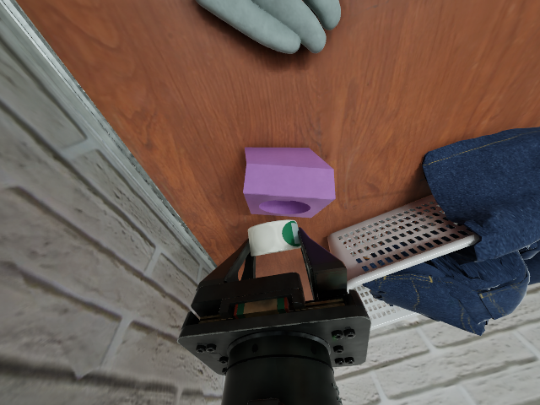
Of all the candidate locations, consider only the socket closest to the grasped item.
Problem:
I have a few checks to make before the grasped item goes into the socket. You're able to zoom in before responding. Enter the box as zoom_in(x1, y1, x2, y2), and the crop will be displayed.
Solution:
zoom_in(210, 190, 340, 320)
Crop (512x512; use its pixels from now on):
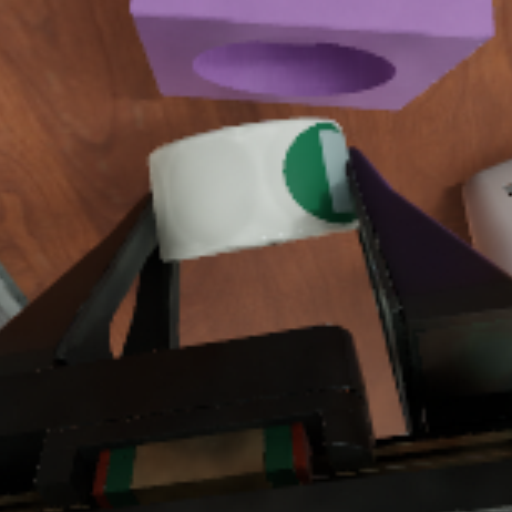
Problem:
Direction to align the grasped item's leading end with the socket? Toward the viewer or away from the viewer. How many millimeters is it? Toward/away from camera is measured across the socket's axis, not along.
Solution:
Can't tell exactly from this view: probably between 10 mm toward and 4 mm away. I'd look again from closer, or from another side.
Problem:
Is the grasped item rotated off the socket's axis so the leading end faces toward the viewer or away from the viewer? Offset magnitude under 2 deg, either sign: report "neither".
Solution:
neither
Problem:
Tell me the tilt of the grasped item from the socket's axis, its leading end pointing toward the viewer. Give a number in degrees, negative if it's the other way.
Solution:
1.0
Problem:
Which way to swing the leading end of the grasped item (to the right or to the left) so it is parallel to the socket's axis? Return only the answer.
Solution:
right
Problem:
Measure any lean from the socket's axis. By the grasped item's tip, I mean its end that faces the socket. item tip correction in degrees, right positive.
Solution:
13.0
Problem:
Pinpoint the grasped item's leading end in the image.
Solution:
[244, 141]
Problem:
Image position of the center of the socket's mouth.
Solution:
[292, 72]
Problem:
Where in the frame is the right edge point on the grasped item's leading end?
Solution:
[339, 124]
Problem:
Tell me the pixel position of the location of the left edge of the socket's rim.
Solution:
[192, 67]
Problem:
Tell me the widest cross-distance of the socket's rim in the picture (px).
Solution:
204
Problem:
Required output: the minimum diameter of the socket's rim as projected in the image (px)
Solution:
55
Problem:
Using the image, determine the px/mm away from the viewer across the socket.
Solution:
1.0
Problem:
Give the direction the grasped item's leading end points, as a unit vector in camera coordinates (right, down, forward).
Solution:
[-0.16, -0.94, 0.29]
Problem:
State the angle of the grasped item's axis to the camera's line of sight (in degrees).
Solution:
81.3
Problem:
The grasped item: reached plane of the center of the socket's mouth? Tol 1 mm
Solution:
no
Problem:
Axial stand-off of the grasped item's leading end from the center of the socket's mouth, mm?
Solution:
18 mm
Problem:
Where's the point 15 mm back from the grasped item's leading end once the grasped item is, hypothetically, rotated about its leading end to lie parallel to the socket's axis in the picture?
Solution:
[241, 196]
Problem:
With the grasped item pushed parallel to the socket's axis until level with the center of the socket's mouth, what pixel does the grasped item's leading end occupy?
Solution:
[248, 76]
